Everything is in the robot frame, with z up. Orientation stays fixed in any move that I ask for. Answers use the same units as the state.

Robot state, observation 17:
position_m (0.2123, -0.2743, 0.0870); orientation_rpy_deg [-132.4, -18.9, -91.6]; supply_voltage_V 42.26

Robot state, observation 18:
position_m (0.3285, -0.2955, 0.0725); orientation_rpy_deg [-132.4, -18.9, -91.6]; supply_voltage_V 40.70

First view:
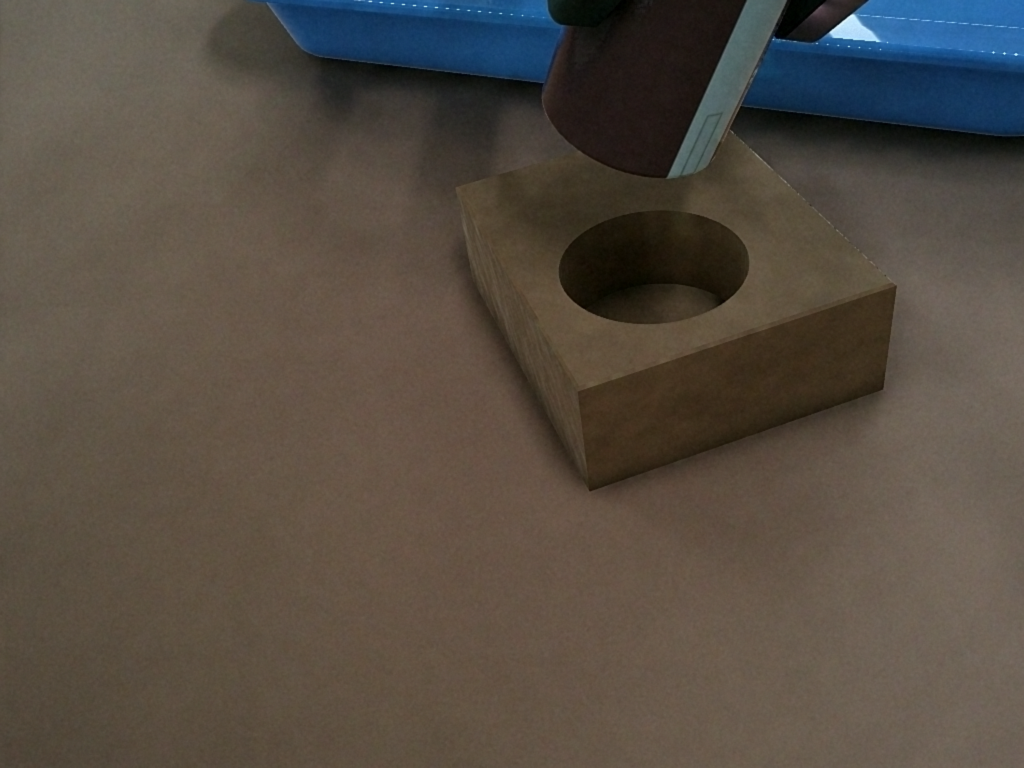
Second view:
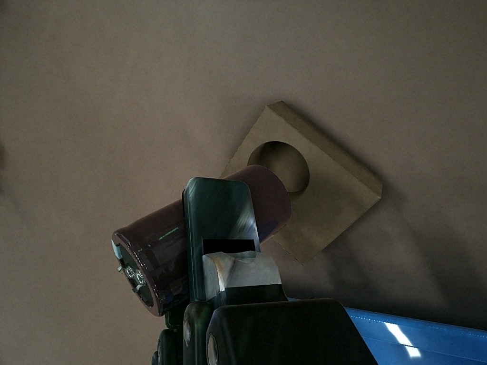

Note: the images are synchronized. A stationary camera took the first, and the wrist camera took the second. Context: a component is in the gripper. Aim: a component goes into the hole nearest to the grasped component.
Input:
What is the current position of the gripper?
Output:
(0.3285, -0.2955, 0.0725)
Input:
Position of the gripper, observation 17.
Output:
(0.2123, -0.2743, 0.0870)
